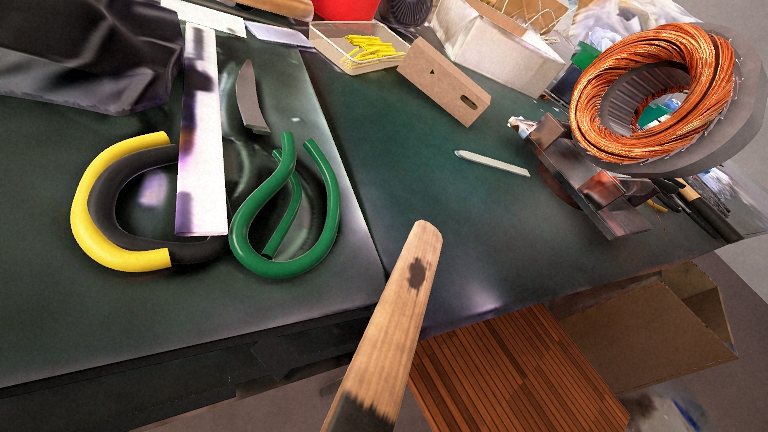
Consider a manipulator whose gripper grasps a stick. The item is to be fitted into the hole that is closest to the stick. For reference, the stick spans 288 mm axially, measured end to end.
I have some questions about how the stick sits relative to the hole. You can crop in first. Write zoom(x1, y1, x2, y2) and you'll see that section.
zoom(260, 52, 640, 432)
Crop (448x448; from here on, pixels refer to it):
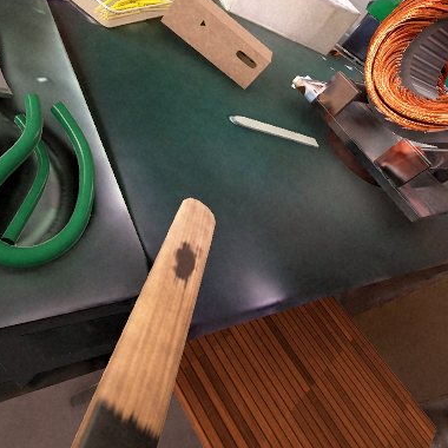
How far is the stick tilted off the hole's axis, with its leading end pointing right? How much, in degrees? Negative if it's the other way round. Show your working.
Leading end at (202, 204)
50 mm back along its center line: (175, 279)
If it were straight, that would be at (180, 276)
The difference has a component of 4.6 px left
At about 2.24 px/mm, that's 4.6 / 2.24 = 2.1 mm
Its tail end leans asin(2.1 / 50) = 2° that way, so its leading end points right
So: 2
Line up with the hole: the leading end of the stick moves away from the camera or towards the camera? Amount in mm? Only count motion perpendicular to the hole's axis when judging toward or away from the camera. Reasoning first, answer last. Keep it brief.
Leading end at (202, 204), hole at (246, 59)
Gap along the axis ≈ 239.0 mm
Pushed straight in, it lands at (245, 57)
Its miss has a component of 1.6 px towards the camera
Scale that way ≈ 0.99 px/mm
Offset = 1.6 / 0.99 = 1.6 mm
So: Away, 1.6 mm
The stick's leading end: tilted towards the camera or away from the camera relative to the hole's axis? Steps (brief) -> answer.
If it were straight, the stick would be seen about 42° from end-on
It's seen about 46° from end-on
Its tail end leans 46 - 42 = 4° away from the camera, so its leading end points towards the camera
So: Towards
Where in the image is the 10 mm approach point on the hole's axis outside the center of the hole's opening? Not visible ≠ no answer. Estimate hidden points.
(245, 62)
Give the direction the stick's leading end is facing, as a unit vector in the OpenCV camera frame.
[0.35, -0.66, 0.67]
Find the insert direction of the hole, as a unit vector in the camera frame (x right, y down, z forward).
[0.31, -0.62, 0.72]
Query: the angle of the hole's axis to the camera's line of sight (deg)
19°
